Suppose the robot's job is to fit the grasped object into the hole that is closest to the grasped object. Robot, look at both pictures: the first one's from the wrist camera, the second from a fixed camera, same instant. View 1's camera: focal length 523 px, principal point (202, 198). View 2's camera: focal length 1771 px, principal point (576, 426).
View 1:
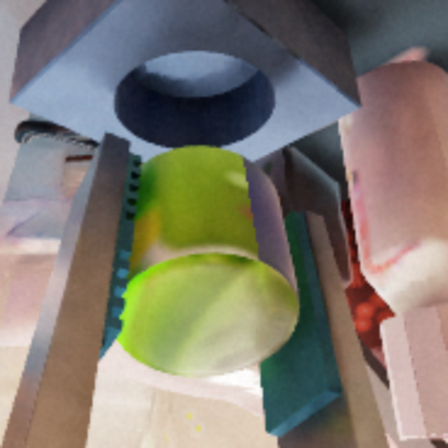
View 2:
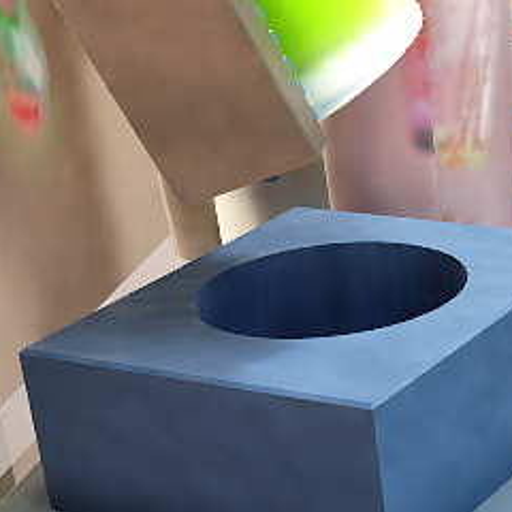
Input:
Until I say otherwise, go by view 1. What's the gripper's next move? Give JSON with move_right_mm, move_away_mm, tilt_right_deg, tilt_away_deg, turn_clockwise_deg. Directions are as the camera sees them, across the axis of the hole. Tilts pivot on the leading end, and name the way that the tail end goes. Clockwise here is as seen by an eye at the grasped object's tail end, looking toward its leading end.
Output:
{"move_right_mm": 0.3, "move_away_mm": -1.0, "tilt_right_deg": -2, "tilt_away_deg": 27, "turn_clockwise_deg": 0}
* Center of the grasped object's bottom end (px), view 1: (196, 215)
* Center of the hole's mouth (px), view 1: (194, 107)
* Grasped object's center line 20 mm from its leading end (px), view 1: (201, 272)
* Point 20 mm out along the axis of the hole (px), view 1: (196, 171)
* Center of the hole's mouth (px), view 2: (330, 287)
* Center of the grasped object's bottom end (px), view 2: (312, 88)
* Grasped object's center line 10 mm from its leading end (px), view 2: (273, 33)
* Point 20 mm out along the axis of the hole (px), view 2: (315, 165)
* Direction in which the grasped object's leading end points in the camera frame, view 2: [0.50, 0.74, 0.46]
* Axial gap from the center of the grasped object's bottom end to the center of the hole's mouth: 32 mm
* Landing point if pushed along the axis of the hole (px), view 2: (337, 286)
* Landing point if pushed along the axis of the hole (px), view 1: (193, 109)
